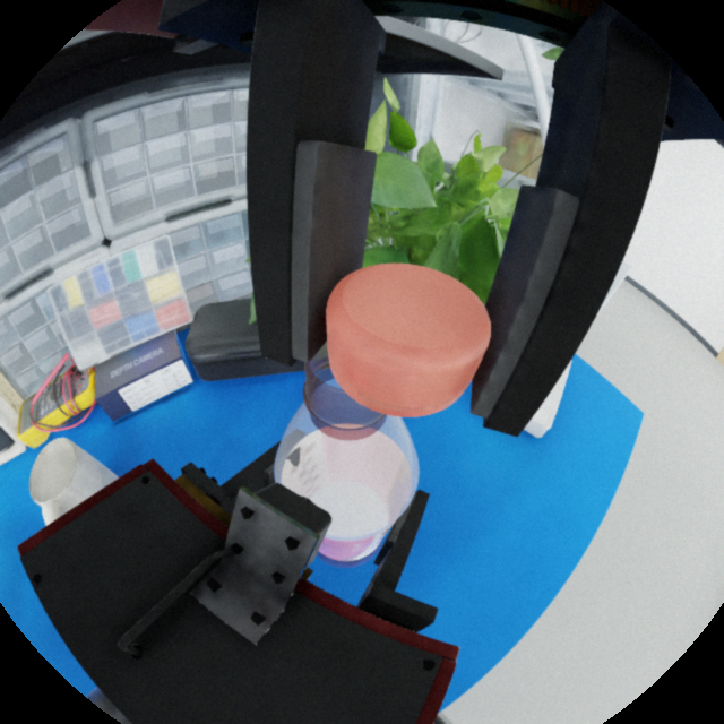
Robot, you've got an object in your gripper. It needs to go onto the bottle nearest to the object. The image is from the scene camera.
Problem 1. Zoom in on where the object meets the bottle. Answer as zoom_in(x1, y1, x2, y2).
zoom_in(220, 260, 540, 580)
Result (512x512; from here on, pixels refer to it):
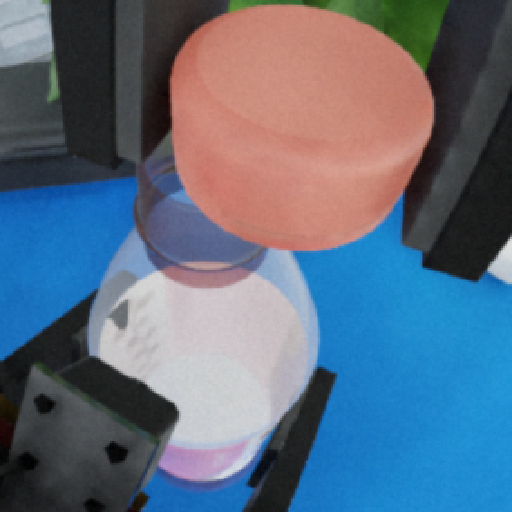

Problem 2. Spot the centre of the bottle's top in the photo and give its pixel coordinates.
(209, 156)

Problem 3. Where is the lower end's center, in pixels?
(290, 156)

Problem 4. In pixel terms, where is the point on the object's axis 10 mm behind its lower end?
(302, 96)

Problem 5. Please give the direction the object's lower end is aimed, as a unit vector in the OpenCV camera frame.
[-0.06, 0.68, 0.73]

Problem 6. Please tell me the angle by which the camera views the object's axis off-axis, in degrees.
45°

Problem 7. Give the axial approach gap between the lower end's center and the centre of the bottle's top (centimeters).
1.52 cm

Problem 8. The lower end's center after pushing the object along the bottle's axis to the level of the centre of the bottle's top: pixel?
(275, 227)

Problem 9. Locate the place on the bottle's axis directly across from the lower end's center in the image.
(212, 85)

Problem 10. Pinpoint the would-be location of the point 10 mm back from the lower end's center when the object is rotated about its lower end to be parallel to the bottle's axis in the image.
(302, 95)

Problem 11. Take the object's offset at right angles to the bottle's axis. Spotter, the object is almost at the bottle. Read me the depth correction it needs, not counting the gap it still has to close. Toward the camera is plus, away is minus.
-13.6 mm

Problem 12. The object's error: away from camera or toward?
Toward the camera.

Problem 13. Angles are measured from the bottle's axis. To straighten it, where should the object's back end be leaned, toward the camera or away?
It should be leaned away from the camera.

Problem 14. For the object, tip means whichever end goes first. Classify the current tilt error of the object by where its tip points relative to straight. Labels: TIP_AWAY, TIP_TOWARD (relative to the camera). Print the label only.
TIP_AWAY
